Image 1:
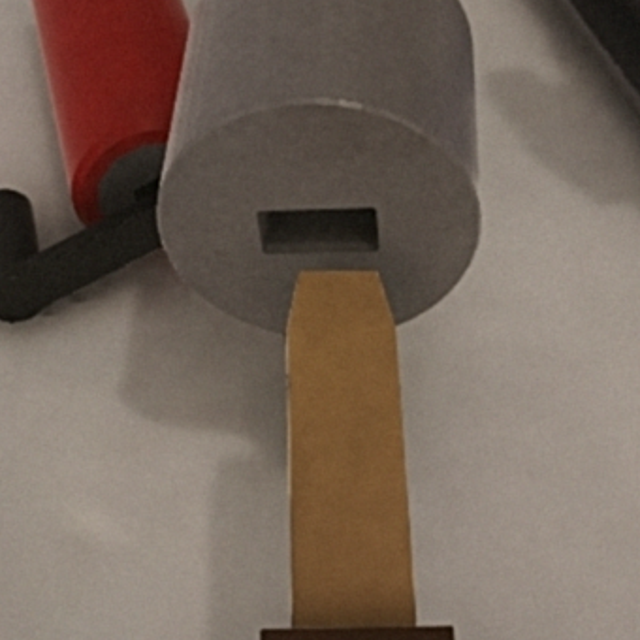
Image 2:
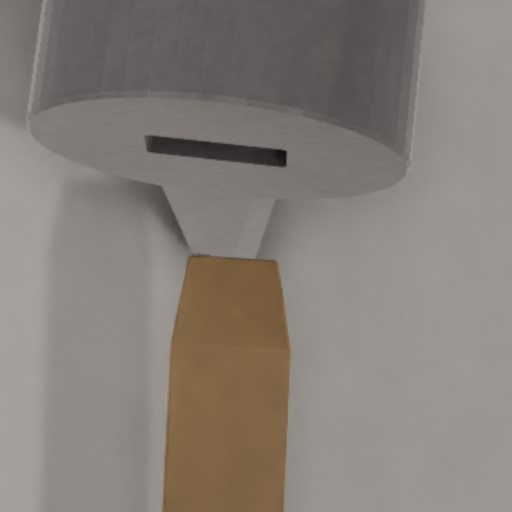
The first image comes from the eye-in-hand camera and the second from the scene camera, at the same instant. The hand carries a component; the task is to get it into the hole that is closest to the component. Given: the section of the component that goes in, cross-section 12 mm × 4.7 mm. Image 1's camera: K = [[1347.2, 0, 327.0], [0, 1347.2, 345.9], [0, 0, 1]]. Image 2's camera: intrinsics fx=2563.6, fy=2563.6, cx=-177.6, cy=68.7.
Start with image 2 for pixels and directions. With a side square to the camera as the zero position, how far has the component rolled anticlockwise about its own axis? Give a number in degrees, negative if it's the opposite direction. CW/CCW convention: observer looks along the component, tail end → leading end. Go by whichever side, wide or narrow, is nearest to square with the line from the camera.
-5

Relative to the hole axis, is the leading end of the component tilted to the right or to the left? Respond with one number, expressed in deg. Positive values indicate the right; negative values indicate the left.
-4

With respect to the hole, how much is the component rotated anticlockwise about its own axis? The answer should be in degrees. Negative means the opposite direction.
-6

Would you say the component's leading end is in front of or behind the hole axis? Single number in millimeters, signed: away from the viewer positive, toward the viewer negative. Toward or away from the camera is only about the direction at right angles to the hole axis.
-4.7

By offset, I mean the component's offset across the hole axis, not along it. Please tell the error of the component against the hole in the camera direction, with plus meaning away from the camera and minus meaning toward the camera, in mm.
-4.7 mm

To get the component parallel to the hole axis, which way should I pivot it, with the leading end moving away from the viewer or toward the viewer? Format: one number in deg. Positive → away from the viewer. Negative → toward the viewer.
8

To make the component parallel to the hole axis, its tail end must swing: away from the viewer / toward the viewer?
Toward
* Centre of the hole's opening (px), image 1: (318, 231)
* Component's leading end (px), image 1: (337, 274)
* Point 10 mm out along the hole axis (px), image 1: (314, 289)
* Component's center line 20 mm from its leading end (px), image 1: (344, 423)
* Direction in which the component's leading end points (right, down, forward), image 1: [-0.03, -0.83, 0.56]
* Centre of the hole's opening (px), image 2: (215, 151)
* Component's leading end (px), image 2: (232, 257)
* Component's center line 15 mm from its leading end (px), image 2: (225, 405)
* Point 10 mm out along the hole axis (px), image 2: (204, 243)
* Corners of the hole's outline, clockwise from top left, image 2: (144, 134), (286, 150), (286, 167), (146, 152)
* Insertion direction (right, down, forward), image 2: [0.15, -0.96, 0.25]
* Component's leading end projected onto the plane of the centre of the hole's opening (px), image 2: (245, 143)
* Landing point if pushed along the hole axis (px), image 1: (341, 203)
